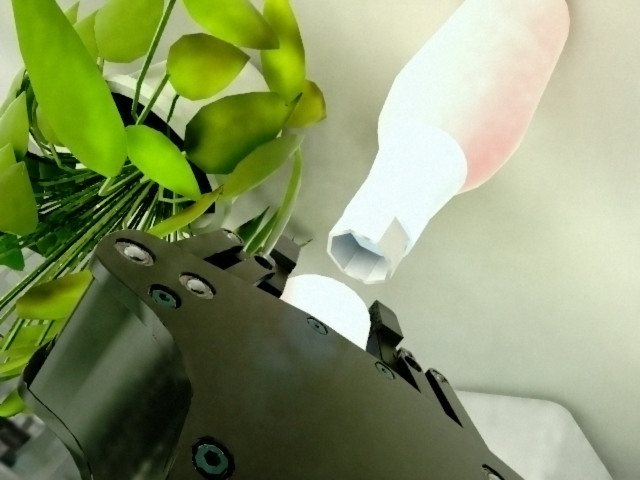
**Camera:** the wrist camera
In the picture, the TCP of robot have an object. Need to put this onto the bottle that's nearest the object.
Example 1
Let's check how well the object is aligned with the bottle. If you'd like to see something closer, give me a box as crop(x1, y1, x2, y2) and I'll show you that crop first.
crop(210, 190, 410, 390)
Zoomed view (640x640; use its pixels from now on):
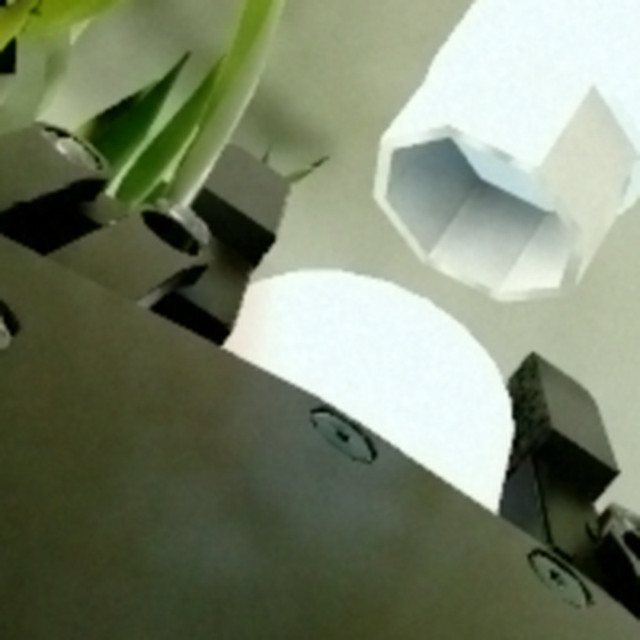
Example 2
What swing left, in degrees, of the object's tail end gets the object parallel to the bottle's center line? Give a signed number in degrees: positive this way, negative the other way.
+9
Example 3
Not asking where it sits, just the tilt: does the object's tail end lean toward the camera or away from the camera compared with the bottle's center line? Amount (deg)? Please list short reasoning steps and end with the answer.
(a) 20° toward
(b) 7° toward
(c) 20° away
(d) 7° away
If it were straight, the object would be seen about 64° from end-on
It's seen about 44° from end-on
Its tail end leans 64 - 44 = 20° toward the camera, so its leading end points away from the camera
Final answer: a
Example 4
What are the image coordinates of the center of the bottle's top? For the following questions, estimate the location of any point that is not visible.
(476,218)
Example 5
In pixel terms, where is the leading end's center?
(348,407)
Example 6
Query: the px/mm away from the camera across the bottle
5.8
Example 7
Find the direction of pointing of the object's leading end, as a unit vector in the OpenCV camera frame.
[0.24, -0.51, 0.83]
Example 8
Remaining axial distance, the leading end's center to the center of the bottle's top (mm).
25.3 mm
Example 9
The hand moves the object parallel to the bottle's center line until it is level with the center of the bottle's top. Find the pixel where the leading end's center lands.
(475,217)
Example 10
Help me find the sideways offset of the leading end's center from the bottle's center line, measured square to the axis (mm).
0.1 mm
